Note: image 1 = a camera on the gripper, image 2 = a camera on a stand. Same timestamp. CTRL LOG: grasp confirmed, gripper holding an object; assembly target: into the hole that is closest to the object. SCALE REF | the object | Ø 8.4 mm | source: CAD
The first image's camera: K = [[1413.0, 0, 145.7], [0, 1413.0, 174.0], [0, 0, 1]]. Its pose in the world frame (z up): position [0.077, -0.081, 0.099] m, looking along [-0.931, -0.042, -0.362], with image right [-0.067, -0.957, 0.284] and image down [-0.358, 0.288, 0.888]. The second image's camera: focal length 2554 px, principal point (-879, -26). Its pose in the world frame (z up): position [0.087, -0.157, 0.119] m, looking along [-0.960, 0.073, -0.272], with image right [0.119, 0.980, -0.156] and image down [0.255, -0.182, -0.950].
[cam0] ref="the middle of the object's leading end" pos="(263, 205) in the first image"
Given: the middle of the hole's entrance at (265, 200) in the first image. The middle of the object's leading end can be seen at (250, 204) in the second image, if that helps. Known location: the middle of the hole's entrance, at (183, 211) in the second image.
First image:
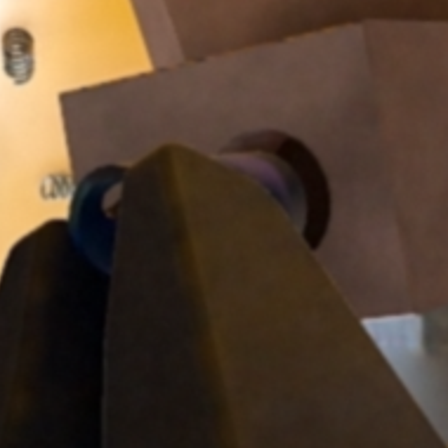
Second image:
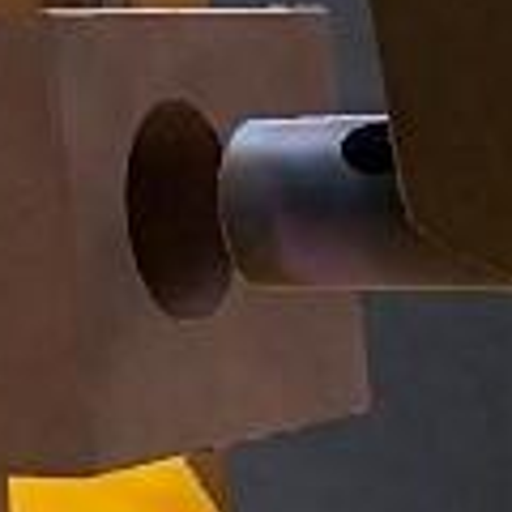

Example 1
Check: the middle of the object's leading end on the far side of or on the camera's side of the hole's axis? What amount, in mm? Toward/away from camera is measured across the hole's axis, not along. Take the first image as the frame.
2.6 mm to the camera's side
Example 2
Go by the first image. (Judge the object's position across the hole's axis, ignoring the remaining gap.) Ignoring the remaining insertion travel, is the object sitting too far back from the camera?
No.
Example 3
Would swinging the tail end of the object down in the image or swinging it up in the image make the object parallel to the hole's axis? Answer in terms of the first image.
down
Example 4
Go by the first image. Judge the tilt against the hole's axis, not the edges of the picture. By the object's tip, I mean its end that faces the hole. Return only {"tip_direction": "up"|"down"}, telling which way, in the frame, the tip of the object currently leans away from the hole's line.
{"tip_direction": "down"}
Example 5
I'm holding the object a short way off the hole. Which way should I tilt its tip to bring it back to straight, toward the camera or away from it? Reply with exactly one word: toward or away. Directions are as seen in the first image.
away
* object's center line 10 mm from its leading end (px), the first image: (185, 216)
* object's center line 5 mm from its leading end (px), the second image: (353, 202)
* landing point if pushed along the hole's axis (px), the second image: (158, 207)
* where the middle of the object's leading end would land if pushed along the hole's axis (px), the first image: (293, 200)
